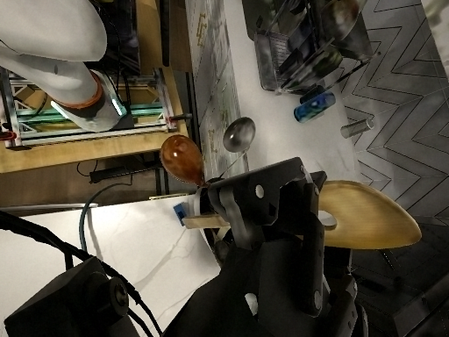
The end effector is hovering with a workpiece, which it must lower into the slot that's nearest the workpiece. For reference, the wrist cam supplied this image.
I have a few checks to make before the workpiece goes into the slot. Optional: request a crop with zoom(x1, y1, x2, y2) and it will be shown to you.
zoom(150, 170, 250, 270)
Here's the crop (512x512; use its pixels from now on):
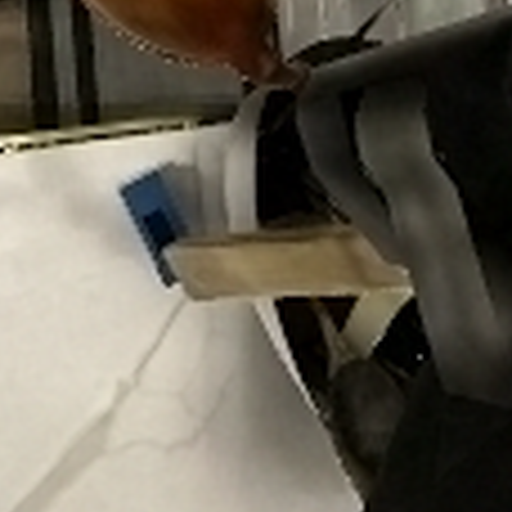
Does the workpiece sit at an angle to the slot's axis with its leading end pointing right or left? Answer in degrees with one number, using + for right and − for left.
-21
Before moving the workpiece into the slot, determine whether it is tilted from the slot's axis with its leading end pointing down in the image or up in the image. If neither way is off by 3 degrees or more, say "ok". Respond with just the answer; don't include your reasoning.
Down
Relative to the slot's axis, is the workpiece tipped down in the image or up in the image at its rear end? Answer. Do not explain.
Up
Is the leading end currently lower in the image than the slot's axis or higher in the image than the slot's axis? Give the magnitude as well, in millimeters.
Hard to tell from this view: somewhere between 7.0 mm higher and 3.0 mm lower. A closer look or another angle would help.
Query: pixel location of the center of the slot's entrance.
(163, 235)
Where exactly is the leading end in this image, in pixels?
(182, 269)
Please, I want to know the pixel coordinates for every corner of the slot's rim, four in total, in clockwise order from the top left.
(141, 217), (162, 206), (184, 252), (164, 264)
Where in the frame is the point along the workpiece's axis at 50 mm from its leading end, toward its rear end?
(246, 264)
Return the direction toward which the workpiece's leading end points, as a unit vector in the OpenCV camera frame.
[-0.64, 0.29, 0.71]
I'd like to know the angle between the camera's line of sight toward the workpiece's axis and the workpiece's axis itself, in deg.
26 degrees
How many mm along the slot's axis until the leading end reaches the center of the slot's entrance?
Unclear from nearly end-on: roughly 96 to 141 mm. A look from the side would settle it.
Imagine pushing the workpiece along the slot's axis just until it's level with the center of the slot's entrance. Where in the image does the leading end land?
(163, 235)
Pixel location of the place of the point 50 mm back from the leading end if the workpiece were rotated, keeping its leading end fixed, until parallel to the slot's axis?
(196, 293)
